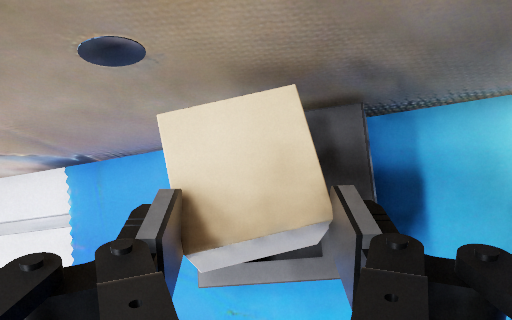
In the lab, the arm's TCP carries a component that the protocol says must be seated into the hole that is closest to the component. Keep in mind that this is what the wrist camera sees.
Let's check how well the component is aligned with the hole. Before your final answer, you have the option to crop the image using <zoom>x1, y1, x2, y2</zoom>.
<zoom>60, 30, 350, 320</zoom>
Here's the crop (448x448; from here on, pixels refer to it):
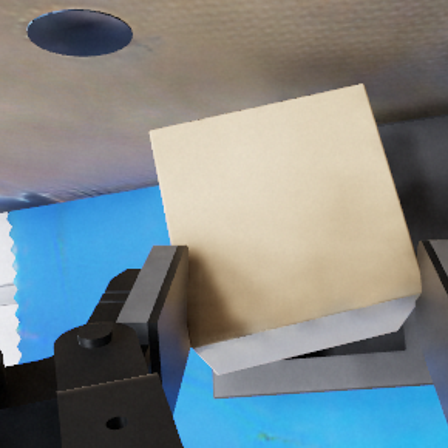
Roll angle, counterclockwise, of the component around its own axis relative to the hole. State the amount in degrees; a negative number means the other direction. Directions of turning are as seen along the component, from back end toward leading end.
10
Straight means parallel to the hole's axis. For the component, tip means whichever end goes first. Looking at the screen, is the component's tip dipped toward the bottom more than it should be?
Yes
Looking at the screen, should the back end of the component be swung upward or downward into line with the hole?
downward
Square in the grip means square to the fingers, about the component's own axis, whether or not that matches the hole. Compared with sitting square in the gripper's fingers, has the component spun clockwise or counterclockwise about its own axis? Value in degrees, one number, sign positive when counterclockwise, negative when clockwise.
13
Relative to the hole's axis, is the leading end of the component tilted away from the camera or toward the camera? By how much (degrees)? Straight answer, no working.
12° away
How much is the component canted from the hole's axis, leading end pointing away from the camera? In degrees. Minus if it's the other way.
12
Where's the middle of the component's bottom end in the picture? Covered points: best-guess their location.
[287, 264]
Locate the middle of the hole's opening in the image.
[318, 275]
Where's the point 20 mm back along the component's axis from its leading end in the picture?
[285, 244]
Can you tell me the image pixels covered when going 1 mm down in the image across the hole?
3.2
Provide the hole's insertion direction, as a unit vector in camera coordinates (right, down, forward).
[0.27, 0.18, 0.95]
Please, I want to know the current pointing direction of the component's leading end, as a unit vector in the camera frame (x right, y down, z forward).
[0.00, 0.33, 0.95]
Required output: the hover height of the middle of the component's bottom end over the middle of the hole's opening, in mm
34.6
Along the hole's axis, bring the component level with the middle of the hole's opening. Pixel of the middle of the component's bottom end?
[319, 275]
